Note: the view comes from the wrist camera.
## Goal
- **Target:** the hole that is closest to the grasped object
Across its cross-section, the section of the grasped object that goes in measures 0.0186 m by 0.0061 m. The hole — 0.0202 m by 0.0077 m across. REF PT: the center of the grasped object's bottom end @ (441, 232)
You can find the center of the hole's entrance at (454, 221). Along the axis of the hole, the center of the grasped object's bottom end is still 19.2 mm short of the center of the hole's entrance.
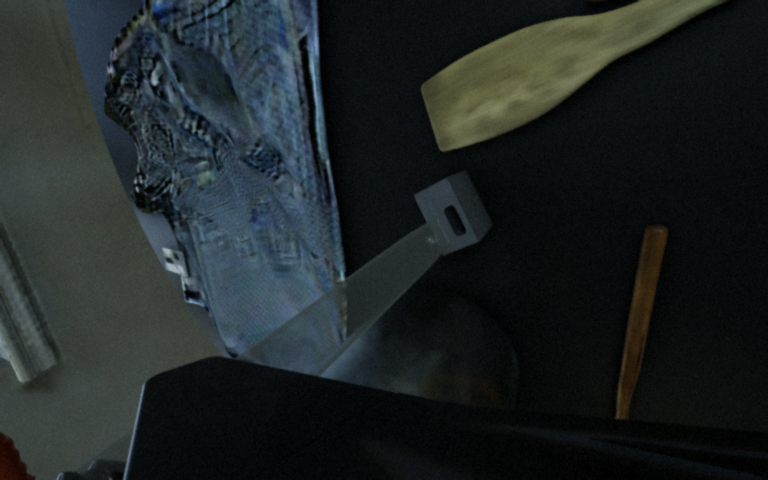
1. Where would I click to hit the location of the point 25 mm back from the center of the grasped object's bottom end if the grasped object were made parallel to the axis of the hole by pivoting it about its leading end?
(425, 245)

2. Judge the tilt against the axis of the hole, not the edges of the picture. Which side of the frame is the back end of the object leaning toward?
Right

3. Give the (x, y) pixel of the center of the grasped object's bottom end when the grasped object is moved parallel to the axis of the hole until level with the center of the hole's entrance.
(451, 224)

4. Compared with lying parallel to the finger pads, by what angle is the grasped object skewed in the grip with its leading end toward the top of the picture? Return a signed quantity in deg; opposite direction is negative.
0

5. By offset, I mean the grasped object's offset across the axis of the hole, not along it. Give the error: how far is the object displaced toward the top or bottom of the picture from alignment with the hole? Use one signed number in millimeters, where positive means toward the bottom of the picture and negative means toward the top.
+2.6 mm

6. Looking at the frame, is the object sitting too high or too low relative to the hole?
Too low

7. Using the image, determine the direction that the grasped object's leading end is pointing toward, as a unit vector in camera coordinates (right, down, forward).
[0.41, -0.23, 0.88]

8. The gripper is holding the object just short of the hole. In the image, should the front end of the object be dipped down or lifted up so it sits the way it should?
up

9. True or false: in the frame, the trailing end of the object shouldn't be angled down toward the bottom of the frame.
False

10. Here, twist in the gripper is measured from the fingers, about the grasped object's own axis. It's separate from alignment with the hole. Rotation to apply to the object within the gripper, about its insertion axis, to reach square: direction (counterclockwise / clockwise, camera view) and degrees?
clockwise, 35°
